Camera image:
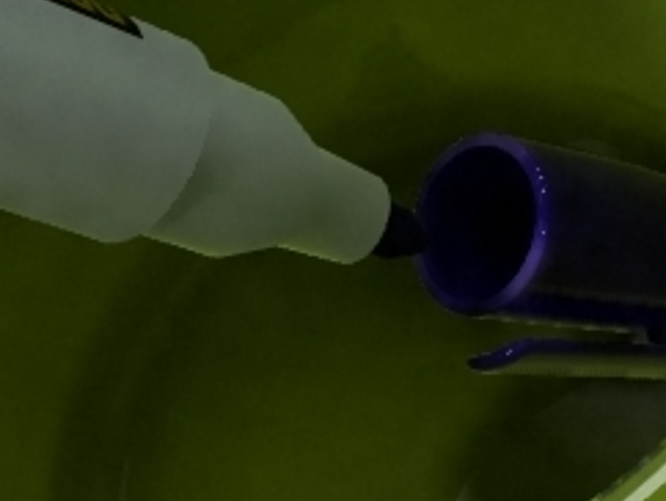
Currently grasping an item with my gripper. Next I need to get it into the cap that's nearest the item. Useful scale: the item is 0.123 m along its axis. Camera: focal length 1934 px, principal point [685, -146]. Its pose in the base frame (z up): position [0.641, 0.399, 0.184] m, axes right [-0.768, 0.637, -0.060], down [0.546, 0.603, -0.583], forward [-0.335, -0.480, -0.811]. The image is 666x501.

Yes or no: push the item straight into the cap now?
No. Swing the item's tail end 9° down in the image and 4° towards the camera, pivoting on its leading end. Move the item 2.3 mm up in the image and 2.1 mm away from the camera. Then guide it straight in.

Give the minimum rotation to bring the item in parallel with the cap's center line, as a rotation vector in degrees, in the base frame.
[-7, 4, 6]

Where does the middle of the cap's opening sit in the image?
[476, 222]

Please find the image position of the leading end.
[424, 243]

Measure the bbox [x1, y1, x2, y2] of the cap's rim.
[419, 145, 535, 302]

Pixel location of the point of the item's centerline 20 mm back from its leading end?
[234, 172]

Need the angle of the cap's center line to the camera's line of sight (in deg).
42

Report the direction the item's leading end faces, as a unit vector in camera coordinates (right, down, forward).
[0.61, 0.40, 0.68]

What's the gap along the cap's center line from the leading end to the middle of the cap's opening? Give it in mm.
7.9 mm

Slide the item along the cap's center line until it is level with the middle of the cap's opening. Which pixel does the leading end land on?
[489, 253]

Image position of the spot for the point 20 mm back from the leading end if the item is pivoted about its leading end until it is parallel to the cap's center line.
[236, 215]
